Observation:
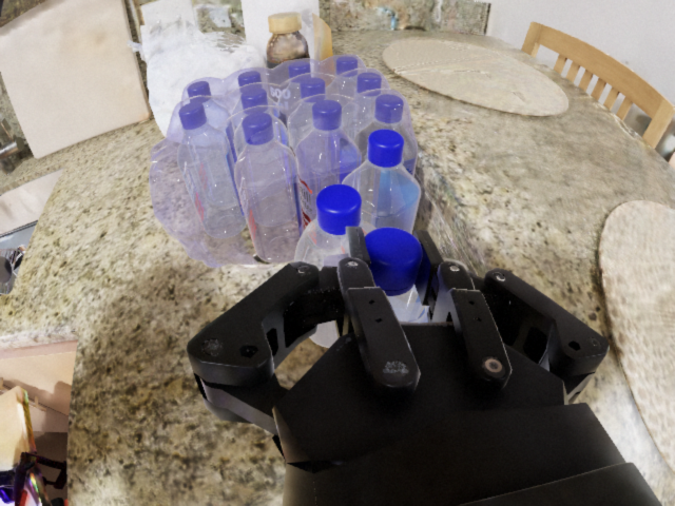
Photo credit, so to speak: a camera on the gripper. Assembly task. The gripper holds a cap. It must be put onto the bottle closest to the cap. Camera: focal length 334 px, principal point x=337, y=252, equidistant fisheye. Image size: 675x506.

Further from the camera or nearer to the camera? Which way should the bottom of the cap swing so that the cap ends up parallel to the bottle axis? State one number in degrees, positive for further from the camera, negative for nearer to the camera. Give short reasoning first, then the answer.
Bottom at x=386, y=274
20 mm back along its center line: x=393, y=243
If it were straight, that would be at x=391, y=249
The difference has a component of 5.9 px further from the camera
At about 1.67 px/mm, that's 5.9 / 1.67 = 3.5 mm
Its top leans asin(3.5 / 20) = 10° that way, so its bottom points nearer to the camera
Final answer: 10
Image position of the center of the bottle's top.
x=409, y=286
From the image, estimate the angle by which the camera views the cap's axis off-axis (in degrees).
46°
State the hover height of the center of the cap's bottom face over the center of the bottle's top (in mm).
6.3 mm
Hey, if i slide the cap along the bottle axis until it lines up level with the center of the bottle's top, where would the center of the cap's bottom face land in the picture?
x=385, y=281
